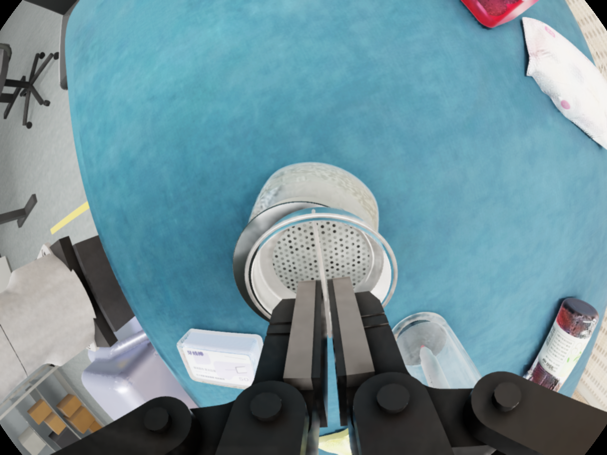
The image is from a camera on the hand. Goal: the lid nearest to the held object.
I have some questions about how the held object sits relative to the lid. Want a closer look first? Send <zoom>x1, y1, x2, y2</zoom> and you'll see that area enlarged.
<zoom>180, 70, 470, 360</zoom>
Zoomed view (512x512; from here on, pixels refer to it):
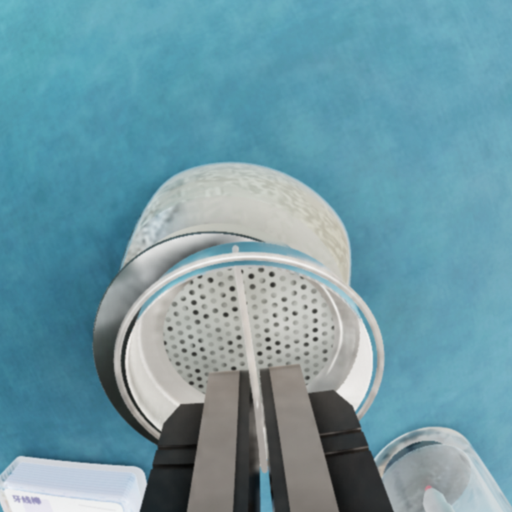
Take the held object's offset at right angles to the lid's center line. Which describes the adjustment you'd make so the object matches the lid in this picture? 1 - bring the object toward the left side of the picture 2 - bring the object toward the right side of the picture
1
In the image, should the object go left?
Yes
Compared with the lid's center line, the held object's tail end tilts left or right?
Right
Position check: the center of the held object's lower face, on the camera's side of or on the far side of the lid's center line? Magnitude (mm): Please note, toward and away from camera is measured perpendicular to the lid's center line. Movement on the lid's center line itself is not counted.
Camera's side, 12.0 mm
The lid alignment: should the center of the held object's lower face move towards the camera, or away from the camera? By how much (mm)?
Away, 12.0 mm
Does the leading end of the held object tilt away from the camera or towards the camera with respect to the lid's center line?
Towards
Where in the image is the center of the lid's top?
(213, 360)
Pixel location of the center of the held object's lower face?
(248, 340)
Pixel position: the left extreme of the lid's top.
(91, 334)
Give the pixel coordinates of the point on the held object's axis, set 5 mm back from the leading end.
(248, 354)
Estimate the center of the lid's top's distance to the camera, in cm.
10.9 cm
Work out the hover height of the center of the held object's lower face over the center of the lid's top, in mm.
12.7 mm
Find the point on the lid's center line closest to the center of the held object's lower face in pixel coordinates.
(207, 383)
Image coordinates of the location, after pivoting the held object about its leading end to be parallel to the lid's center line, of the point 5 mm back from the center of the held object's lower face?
(247, 349)
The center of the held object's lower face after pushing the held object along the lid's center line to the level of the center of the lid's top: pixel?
(250, 320)
